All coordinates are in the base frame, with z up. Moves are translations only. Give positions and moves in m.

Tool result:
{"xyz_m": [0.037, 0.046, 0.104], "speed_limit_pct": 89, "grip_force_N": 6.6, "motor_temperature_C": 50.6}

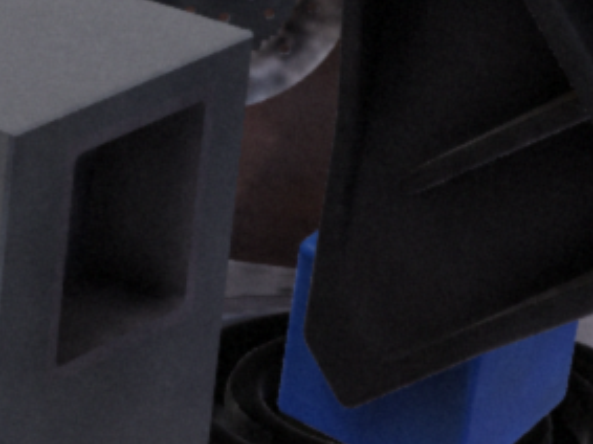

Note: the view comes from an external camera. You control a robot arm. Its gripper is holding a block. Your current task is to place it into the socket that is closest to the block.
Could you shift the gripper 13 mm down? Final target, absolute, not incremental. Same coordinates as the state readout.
[0.037, 0.046, 0.091]

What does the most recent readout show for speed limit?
89%
